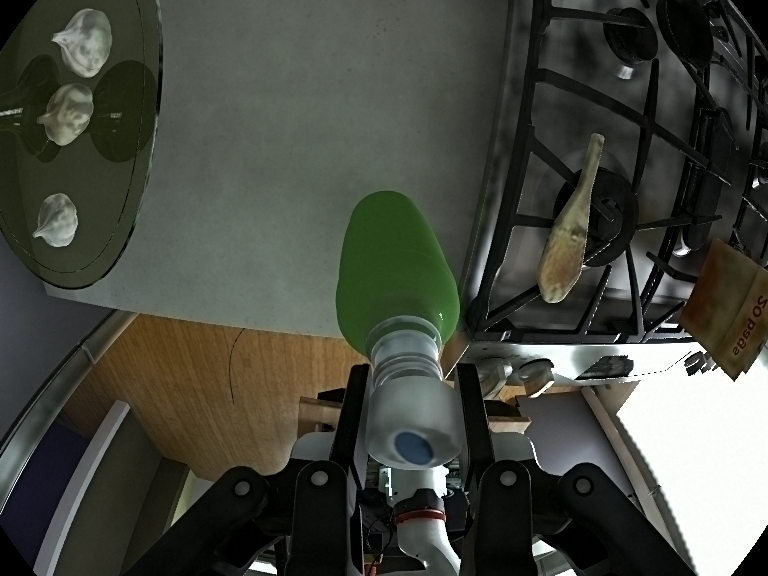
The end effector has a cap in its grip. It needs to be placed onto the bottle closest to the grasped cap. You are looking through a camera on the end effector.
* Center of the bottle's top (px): [409, 389]
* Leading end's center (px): [414, 406]
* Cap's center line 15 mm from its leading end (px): [414, 444]
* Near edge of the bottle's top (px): [406, 366]
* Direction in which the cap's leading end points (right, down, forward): [0.07, -0.50, 0.87]
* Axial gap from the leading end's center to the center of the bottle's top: 14.8 mm
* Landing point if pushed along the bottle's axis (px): [410, 375]
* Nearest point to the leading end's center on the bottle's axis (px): [412, 420]
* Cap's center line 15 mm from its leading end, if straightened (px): [419, 444]
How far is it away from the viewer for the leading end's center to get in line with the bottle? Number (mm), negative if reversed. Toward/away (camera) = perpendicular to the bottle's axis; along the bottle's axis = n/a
+8.1
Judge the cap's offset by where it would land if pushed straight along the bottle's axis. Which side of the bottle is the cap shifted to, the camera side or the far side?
The camera side, 8.1 mm.
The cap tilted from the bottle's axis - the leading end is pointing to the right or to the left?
Right
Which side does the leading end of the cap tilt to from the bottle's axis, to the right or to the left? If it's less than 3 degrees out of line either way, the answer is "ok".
Right
